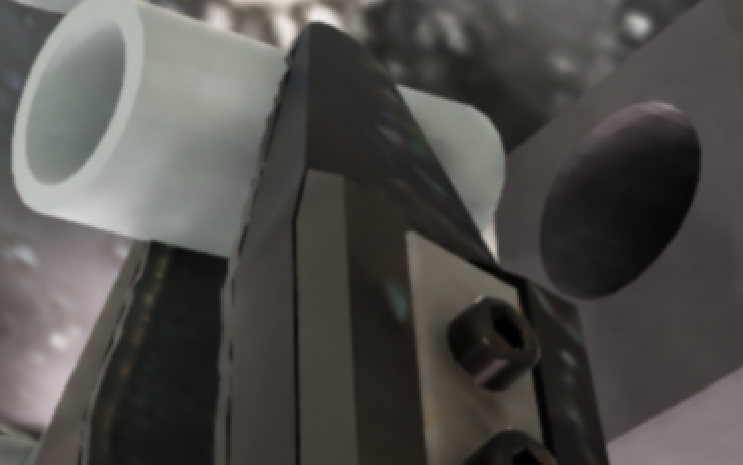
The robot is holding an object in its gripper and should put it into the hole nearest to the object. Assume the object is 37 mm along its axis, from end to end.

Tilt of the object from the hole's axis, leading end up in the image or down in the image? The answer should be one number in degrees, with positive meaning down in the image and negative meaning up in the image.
-2
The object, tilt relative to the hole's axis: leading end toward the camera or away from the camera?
Away
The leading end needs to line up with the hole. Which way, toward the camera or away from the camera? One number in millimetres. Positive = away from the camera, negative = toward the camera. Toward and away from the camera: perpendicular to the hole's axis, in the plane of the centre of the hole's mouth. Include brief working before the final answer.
Leading end at [419, 195], hole at [615, 199]
Gap along the axis ≈ 19.3 mm
Pushed straight in, it lands at [583, 249]
Its miss has a component of 14.6 px away from the camera
Scale that way ≈ 6.2 px/mm
Offset = 14.6 / 6.2 = 2.4 mm
Answer: -2.4
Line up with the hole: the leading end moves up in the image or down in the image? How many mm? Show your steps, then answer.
Leading end at [419, 195], hole at [615, 199]
Gap along the axis ≈ 19.3 mm
Pushed straight in, it lands at [583, 249]
Its miss has a component of 57.7 px down in the image
Scale that way ≈ 10.36 px/mm
Offset = 57.7 / 10.36 = 5.6 mm
Answer: Up, 5.6 mm
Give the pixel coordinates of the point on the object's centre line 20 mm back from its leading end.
[247, 146]
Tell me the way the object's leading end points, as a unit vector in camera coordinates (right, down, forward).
[0.72, 0.26, 0.64]
